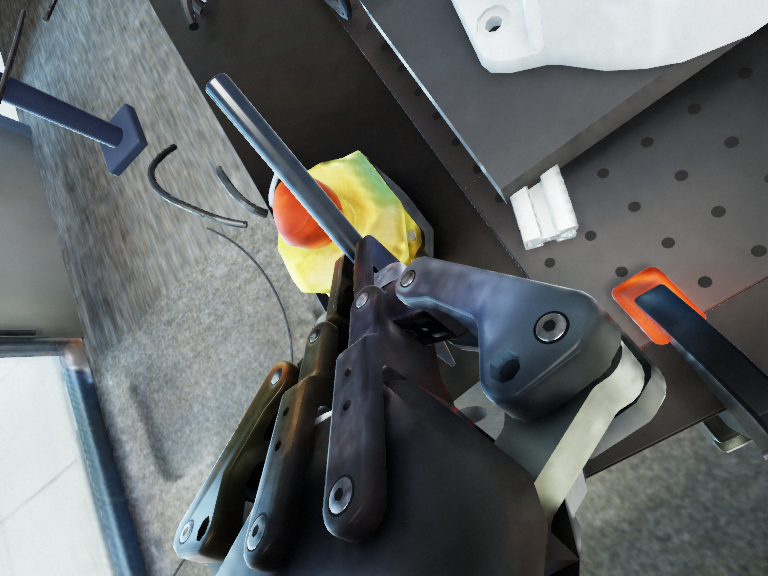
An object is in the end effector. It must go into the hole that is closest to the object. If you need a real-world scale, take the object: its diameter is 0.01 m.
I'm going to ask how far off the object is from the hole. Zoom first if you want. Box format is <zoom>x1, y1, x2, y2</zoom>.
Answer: <zoom>400, 320, 560, 480</zoom>
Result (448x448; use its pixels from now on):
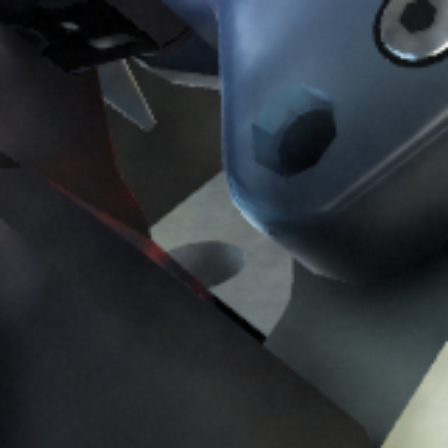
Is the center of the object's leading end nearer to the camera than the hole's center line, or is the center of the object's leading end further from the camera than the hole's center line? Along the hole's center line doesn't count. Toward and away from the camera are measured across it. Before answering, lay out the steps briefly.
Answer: Leading end at (151, 126), hole at (194, 266)
Gap along the axis ≈ 20.4 mm
Pushed straight in, it lands at (184, 251)
Its miss has a component of 16.9 px further from the camera
Scale that way ≈ 3.01 px/mm
Offset = 16.9 / 3.01 = 5.6 mm
Final answer: further
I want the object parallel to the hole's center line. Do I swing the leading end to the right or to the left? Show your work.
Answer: Leading end at (151, 126)
10 mm back along its center line: (110, 78)
If it were straight, that would be at (134, 64)
The difference has a component of 26.4 px to the left
At about 6.68 px/mm, that's 26.4 / 6.68 = 4.0 mm
Its rear end leans asin(4.0 / 10) = 24° that way, so its leading end points to the right
Final answer: left
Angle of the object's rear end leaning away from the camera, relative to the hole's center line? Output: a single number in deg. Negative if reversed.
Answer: -7
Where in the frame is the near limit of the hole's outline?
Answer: (200, 290)
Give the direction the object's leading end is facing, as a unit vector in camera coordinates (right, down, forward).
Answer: [0.64, 0.75, 0.16]
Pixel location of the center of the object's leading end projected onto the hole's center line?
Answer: (159, 137)
